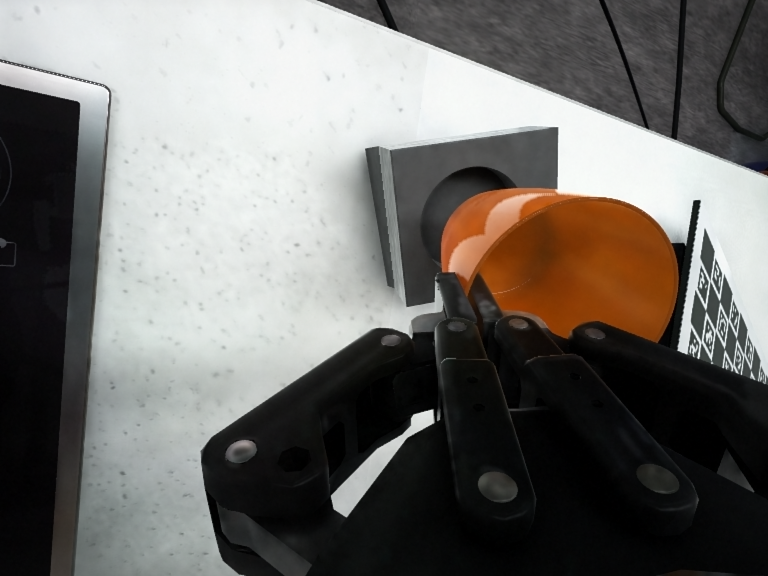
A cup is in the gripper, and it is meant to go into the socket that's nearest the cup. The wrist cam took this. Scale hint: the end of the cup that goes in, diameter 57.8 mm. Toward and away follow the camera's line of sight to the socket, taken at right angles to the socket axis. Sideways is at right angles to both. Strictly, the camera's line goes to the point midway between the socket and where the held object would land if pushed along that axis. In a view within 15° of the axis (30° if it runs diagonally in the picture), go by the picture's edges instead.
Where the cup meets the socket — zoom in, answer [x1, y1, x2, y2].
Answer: [380, 100, 640, 360]
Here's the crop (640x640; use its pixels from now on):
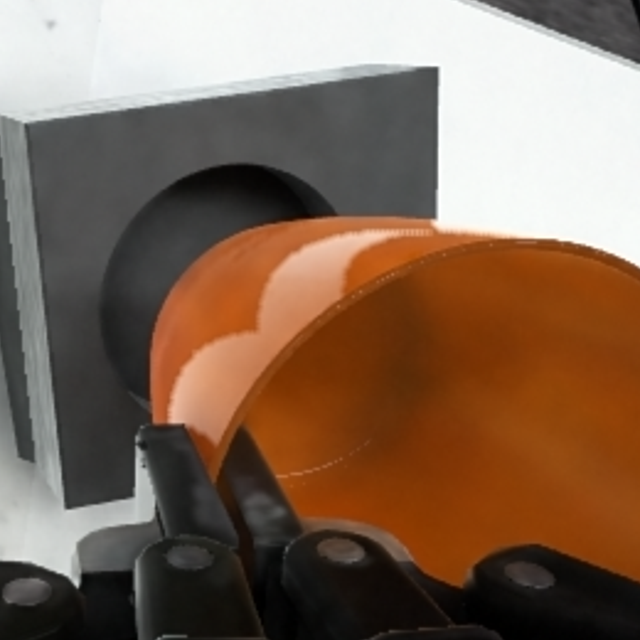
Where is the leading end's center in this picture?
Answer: (270, 346)
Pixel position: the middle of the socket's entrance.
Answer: (230, 302)
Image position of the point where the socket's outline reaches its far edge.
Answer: (333, 363)
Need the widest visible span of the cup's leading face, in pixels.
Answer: 255 px
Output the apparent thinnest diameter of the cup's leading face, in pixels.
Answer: 222 px
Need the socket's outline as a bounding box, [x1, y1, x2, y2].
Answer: [99, 164, 357, 430]
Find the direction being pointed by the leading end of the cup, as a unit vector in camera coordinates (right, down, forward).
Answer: [-0.15, -0.39, 0.91]
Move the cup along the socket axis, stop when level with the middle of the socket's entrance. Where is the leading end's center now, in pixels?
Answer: (222, 316)
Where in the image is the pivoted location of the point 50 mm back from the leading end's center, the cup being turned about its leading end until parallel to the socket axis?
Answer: (392, 421)
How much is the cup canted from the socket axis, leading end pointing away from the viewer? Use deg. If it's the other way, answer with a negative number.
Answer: 0
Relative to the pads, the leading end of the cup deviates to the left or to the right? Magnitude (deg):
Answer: left, 6°
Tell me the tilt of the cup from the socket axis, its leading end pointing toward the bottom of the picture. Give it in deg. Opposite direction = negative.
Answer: -4
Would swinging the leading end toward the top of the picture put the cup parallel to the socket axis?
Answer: no
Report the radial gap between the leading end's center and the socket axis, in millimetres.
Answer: 3.5 mm
